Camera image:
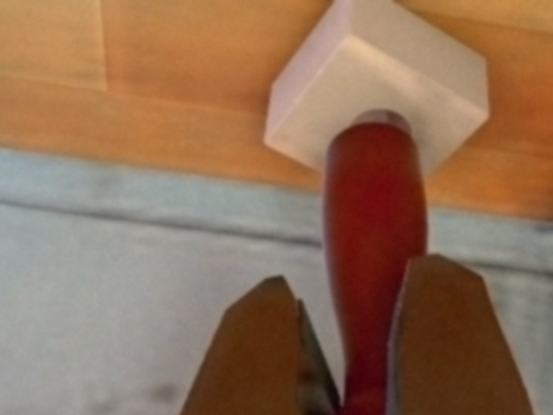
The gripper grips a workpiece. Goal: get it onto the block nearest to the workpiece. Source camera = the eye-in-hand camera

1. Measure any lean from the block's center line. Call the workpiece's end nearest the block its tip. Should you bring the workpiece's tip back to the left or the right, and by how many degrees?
The right, 3°
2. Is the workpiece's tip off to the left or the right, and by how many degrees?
The left, 3°
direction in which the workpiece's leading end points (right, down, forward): [-0.02, -0.81, 0.59]
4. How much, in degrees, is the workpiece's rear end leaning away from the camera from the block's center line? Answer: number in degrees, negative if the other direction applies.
0
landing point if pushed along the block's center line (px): (372, 150)
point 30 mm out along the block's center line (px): (368, 259)
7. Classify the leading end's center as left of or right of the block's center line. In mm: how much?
0 mm
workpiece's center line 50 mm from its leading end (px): (379, 389)
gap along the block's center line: 2 mm
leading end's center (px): (372, 156)
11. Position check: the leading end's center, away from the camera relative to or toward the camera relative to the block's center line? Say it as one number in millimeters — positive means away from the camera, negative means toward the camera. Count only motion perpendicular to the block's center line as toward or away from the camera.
5
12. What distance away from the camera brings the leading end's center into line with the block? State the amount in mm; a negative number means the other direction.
-5
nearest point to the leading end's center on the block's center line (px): (373, 137)
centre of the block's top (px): (374, 131)
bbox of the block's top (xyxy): [261, 33, 492, 211]
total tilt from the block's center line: 3°
